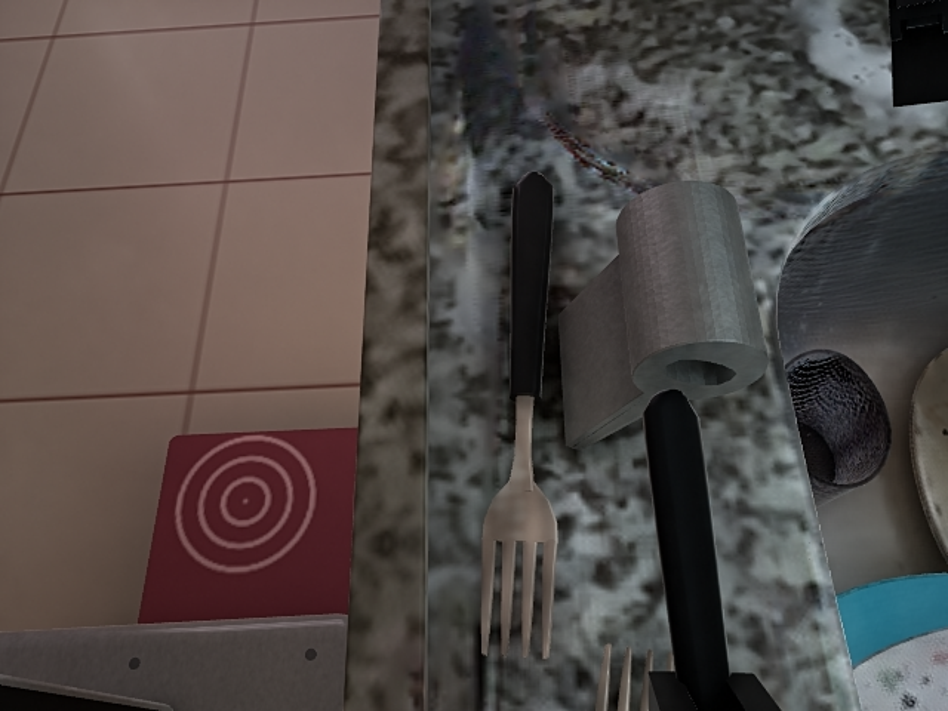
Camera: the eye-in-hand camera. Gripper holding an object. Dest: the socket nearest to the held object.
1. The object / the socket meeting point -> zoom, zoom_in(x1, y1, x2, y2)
zoom_in(440, 250, 780, 590)
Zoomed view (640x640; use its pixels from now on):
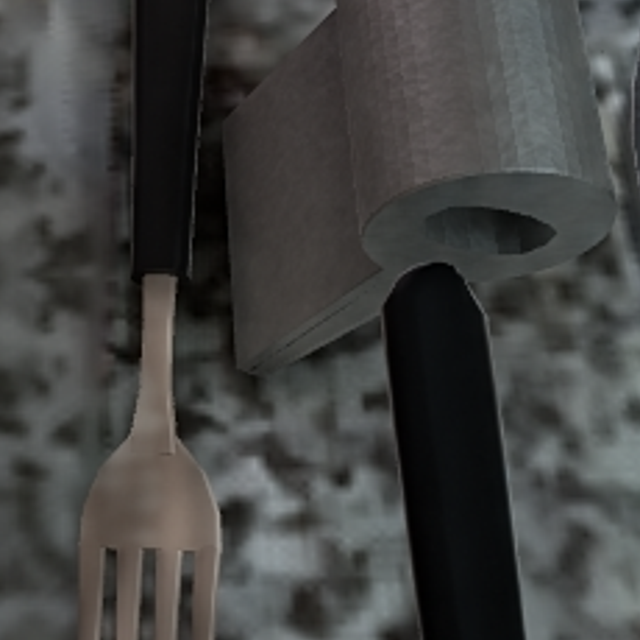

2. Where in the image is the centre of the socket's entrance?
(487, 231)

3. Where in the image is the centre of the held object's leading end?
(428, 274)

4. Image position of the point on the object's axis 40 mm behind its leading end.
(463, 551)

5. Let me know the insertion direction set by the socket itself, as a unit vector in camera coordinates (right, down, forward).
[0.00, -0.88, 0.47]

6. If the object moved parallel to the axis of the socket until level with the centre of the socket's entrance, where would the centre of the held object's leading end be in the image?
(423, 230)

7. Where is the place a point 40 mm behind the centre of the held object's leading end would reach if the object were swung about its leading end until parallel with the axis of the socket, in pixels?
(464, 551)

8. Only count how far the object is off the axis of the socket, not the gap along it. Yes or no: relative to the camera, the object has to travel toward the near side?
No

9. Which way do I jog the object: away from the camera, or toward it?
away

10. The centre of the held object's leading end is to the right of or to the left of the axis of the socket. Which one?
left

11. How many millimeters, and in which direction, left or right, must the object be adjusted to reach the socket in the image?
9.0 mm, right
